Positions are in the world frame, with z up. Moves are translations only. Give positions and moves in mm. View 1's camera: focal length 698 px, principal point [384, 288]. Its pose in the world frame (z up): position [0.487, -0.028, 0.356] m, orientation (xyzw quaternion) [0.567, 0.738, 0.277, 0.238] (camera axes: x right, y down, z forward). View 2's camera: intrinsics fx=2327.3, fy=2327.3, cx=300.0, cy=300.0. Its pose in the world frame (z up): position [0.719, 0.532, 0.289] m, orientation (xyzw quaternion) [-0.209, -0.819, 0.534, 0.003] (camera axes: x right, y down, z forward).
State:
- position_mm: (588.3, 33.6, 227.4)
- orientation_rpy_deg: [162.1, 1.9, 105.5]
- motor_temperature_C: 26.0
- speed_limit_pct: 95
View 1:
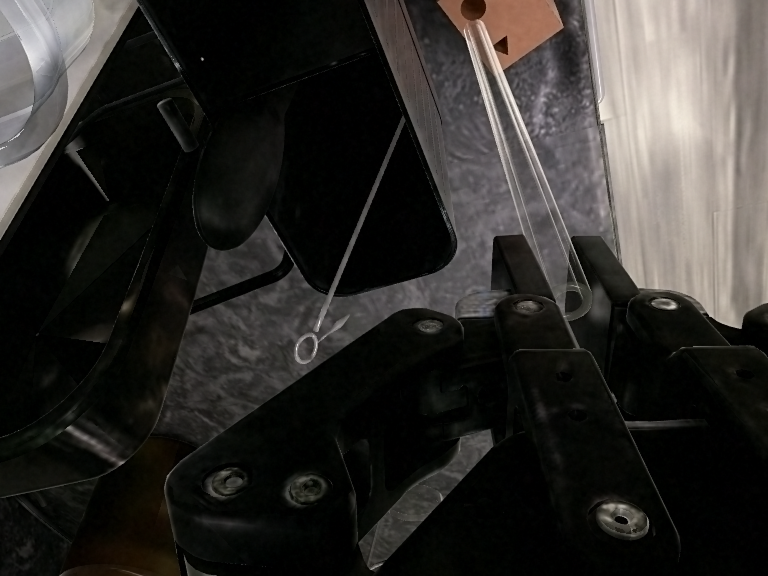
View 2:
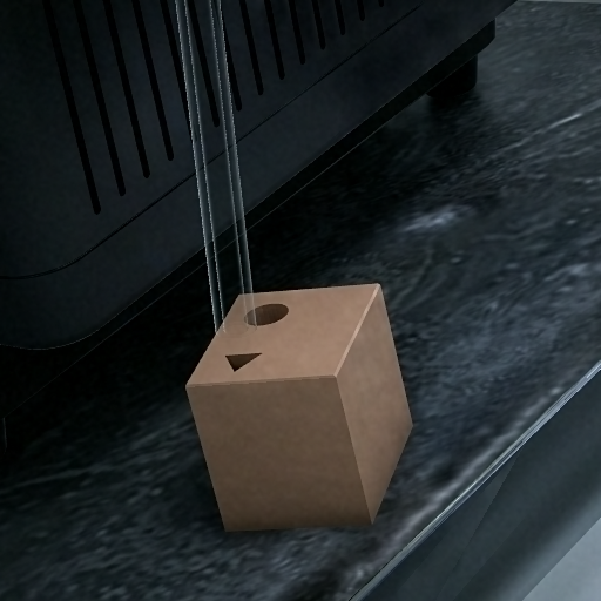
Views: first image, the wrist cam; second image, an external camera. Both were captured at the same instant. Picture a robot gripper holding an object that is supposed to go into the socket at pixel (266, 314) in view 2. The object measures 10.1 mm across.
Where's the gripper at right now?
(588.3, 33.6, 227.4)
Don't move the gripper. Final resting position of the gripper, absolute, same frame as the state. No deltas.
(588.3, 33.6, 227.4)
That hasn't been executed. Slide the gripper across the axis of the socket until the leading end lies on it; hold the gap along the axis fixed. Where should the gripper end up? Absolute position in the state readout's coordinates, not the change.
(579.1, 29.7, 227.4)
